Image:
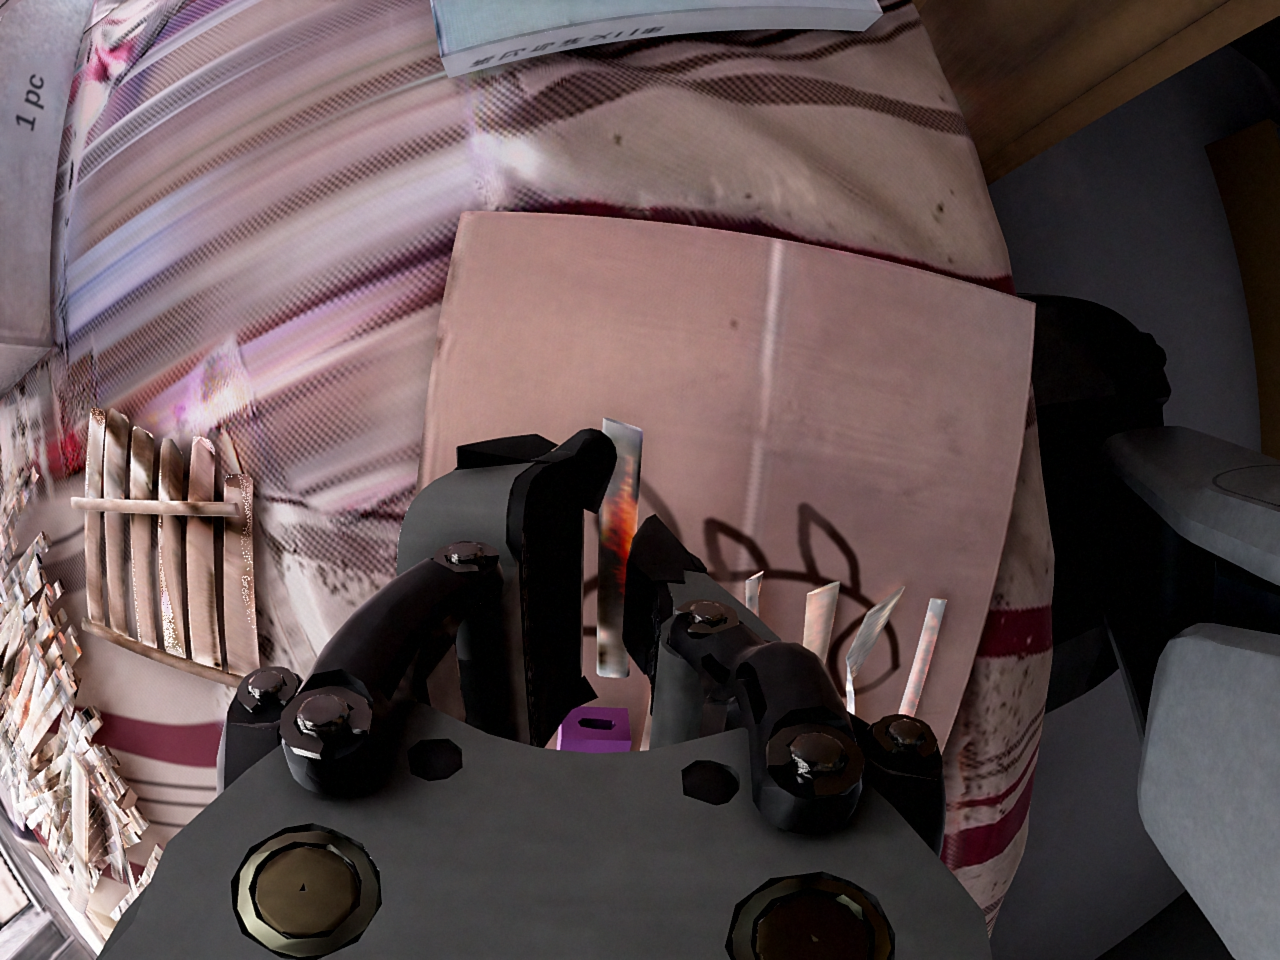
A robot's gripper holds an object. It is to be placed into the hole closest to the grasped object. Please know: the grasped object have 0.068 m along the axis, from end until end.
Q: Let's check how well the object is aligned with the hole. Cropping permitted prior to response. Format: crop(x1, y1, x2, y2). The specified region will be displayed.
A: crop(490, 550, 720, 780)
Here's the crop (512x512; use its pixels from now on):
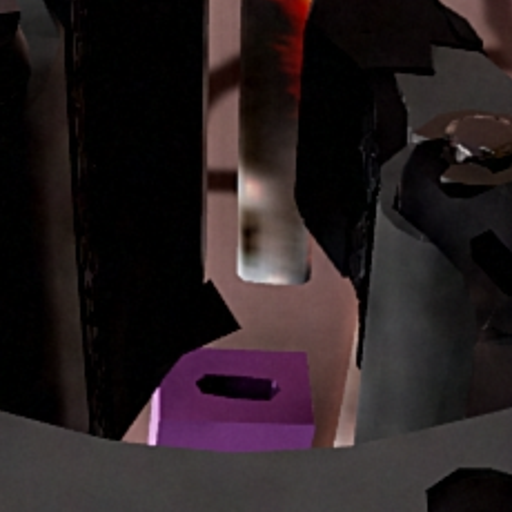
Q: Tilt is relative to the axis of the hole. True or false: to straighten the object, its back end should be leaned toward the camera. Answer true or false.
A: true
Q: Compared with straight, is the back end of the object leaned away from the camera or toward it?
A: Away from the camera
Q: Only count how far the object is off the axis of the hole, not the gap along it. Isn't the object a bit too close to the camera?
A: No
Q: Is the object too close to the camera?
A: No.
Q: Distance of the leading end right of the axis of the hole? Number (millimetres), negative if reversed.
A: 2
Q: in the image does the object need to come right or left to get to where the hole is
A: left
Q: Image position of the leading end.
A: (274, 279)
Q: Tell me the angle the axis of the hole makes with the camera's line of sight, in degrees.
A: 39
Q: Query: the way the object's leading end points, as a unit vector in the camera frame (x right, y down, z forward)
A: [-0.06, 0.94, 0.34]
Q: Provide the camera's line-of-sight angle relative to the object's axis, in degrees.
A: 50
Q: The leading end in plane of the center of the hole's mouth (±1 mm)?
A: no
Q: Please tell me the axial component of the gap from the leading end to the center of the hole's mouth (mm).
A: 9
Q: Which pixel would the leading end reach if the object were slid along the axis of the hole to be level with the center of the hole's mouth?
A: (265, 326)
